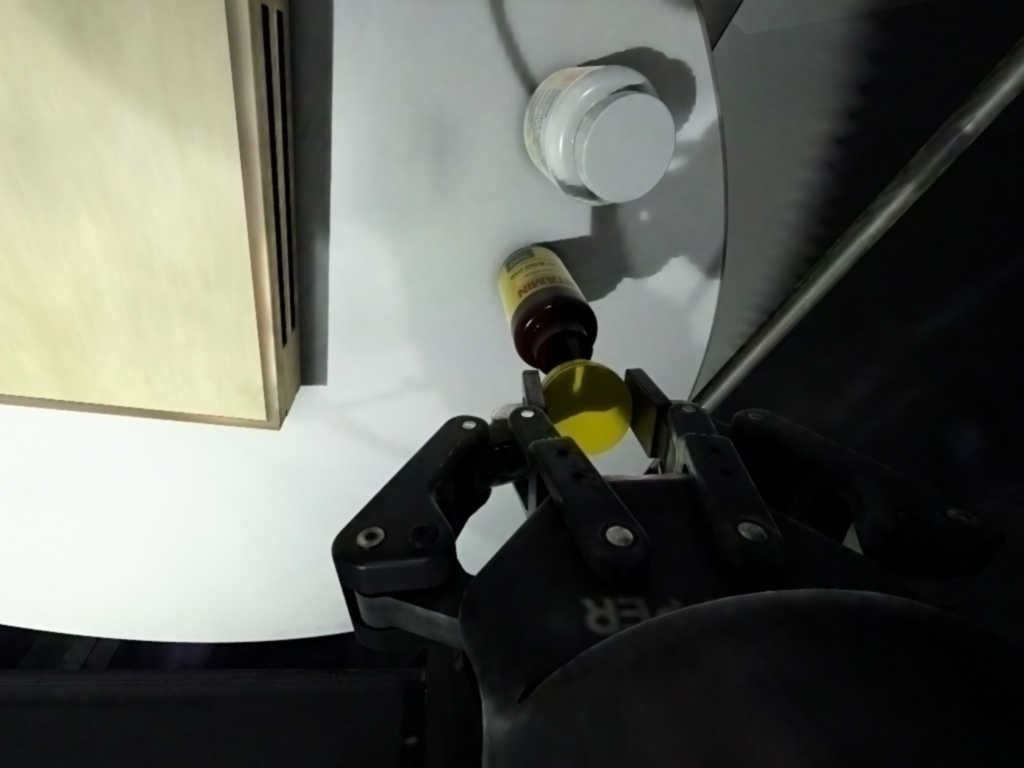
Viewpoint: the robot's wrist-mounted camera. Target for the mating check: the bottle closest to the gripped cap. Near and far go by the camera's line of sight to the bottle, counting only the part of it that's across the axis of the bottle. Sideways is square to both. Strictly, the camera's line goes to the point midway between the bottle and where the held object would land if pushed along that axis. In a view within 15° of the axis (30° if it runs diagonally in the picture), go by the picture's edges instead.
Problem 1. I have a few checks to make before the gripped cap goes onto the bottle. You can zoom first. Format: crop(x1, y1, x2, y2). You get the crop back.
crop(490, 260, 700, 470)
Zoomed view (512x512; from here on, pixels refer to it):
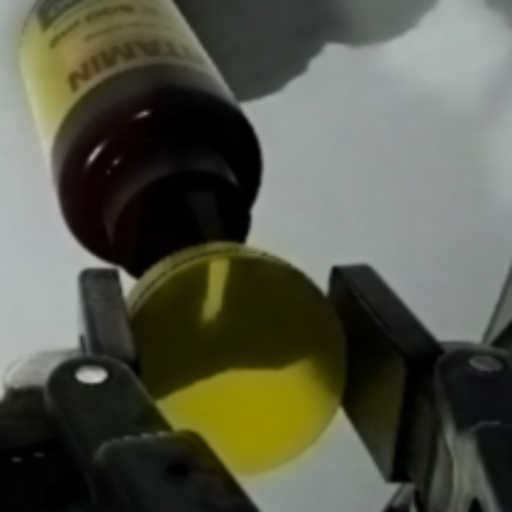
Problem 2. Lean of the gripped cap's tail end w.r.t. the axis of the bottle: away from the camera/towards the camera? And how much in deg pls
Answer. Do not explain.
28 degrees towards
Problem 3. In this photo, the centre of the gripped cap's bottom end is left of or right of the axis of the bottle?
Left
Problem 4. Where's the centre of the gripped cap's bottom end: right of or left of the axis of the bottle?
Left
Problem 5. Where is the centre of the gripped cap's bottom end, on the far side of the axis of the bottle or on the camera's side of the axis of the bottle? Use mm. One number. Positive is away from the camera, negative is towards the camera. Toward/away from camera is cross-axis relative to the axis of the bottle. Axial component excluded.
-8.0
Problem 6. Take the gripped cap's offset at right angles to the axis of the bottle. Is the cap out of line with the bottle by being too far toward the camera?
Yes
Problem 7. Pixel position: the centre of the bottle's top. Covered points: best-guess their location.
(182, 231)
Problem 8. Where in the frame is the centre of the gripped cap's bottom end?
(218, 350)
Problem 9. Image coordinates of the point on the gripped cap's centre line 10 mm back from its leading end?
(230, 363)
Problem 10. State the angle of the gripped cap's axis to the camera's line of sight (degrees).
17
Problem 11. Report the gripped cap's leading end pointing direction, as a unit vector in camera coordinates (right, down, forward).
[-0.02, -0.19, 0.98]
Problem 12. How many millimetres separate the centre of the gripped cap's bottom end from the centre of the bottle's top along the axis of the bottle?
47.9 mm
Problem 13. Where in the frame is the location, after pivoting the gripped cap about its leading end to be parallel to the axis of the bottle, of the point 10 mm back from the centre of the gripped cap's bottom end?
(234, 387)
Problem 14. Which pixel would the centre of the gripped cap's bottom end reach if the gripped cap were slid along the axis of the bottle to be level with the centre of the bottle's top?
(160, 210)
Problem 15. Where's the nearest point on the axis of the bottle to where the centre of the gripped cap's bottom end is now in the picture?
(243, 372)
